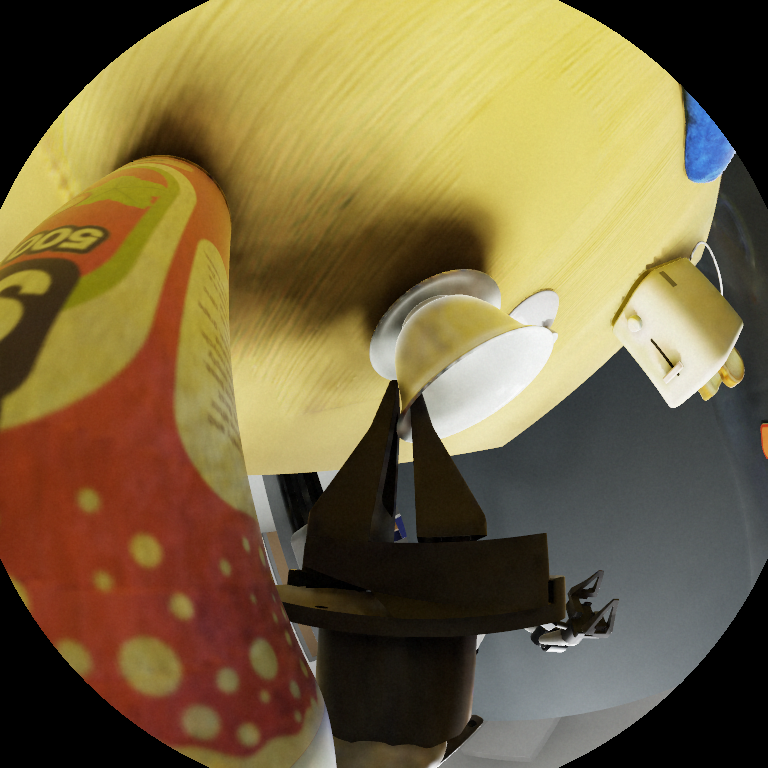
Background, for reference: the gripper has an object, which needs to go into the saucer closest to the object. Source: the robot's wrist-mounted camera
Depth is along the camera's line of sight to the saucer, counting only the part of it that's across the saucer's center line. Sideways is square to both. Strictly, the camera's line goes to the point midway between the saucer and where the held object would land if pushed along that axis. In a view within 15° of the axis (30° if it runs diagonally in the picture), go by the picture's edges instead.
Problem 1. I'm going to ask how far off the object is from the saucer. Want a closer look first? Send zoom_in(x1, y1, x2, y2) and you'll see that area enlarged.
zoom_in(310, 120, 610, 420)
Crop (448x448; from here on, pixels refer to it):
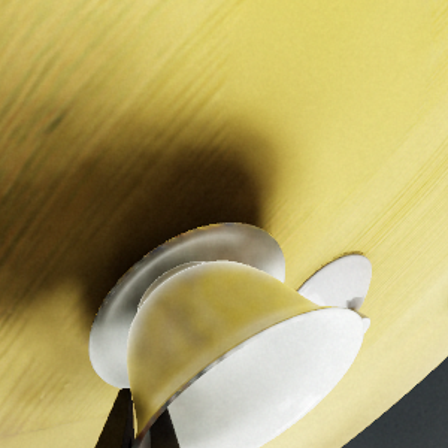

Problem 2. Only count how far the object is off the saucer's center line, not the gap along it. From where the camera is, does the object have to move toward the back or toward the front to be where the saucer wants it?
back

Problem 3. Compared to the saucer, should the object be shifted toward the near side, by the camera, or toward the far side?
Toward the far side, 17.5 mm.

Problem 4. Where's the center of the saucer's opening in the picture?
(195, 318)

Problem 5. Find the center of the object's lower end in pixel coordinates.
(180, 299)

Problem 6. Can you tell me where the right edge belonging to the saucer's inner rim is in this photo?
(278, 259)

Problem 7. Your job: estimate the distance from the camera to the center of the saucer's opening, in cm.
17.9 cm

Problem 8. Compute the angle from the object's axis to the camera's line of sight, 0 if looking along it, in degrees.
54°

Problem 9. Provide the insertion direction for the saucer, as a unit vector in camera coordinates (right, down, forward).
[-0.38, -0.77, 0.51]

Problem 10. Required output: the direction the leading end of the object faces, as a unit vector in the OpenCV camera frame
[-0.38, -0.78, 0.50]

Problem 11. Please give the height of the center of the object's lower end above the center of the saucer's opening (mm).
0.5 mm

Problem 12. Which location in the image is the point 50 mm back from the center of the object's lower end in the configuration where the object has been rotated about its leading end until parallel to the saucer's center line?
(253, 403)

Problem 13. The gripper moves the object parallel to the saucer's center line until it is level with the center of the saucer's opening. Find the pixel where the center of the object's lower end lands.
(180, 298)
